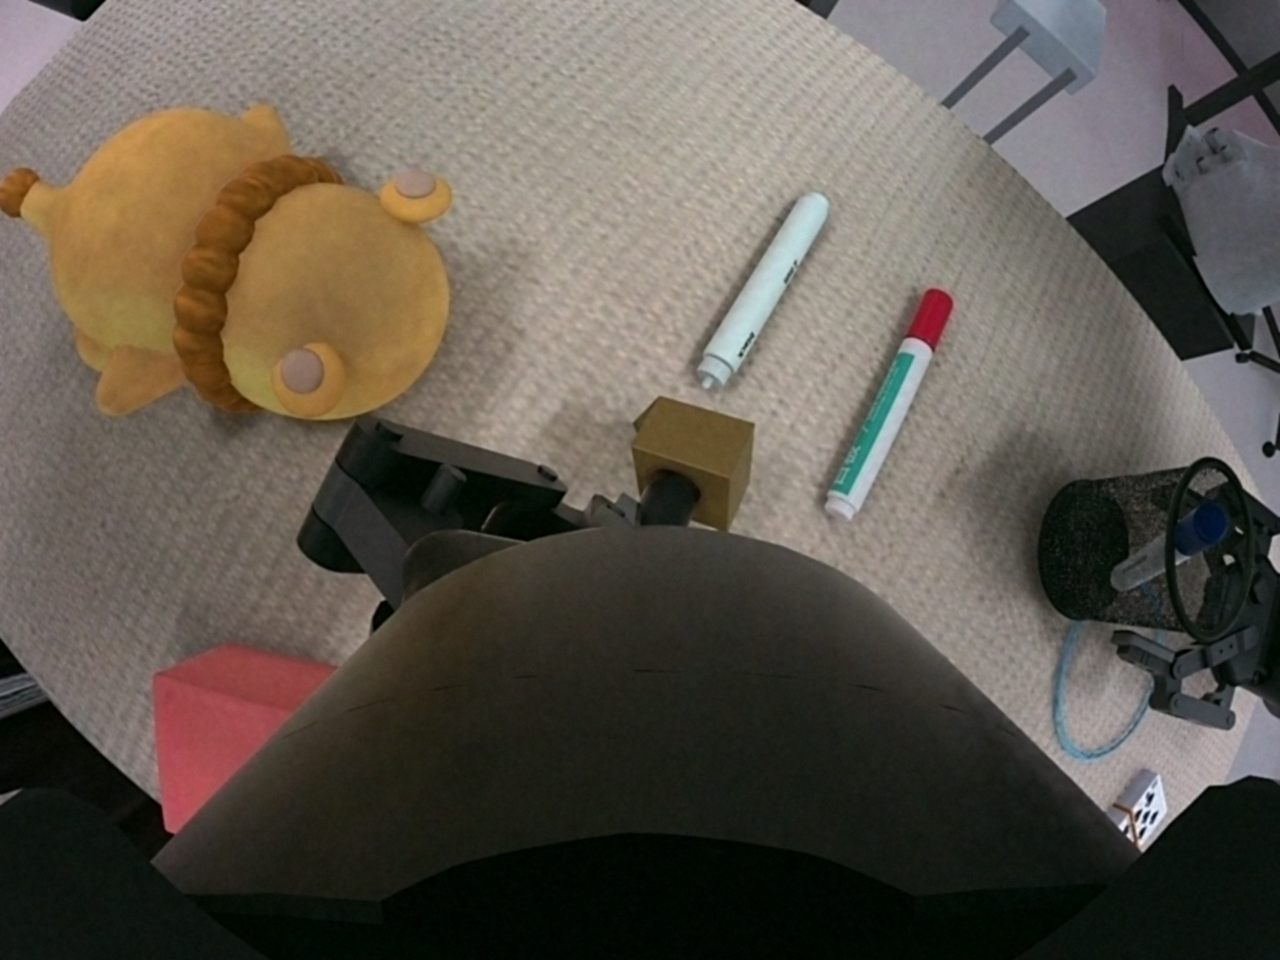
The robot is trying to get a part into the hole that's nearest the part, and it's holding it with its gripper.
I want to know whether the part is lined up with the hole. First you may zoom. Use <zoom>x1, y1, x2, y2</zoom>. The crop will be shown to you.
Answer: <zoom>620, 440, 730, 550</zoom>
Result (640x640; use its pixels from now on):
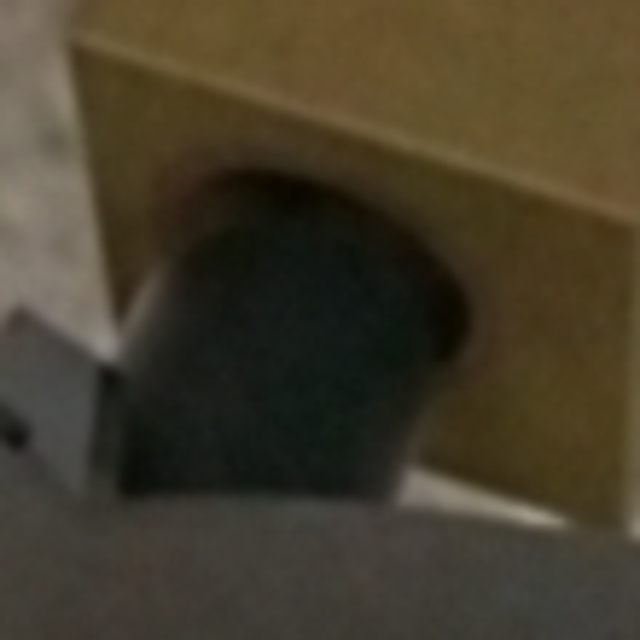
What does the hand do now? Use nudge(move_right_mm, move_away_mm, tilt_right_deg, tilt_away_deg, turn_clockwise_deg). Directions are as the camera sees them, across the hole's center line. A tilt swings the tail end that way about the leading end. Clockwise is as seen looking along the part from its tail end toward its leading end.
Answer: nudge(-0.1, -0.3, -3, 27, 0)
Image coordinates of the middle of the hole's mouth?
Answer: (322, 271)
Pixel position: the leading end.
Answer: (288, 343)
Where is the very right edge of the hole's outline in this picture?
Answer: (466, 345)
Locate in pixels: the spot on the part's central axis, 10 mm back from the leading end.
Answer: (248, 441)
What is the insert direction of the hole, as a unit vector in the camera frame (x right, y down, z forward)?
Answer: [0.43, -0.77, 0.48]
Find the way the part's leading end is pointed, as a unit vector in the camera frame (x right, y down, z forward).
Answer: [0.26, -0.50, 0.83]
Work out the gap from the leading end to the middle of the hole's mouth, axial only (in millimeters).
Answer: 5.0 mm
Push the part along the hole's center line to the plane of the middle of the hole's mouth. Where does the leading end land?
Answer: (323, 274)
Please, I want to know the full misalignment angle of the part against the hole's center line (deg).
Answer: 27°
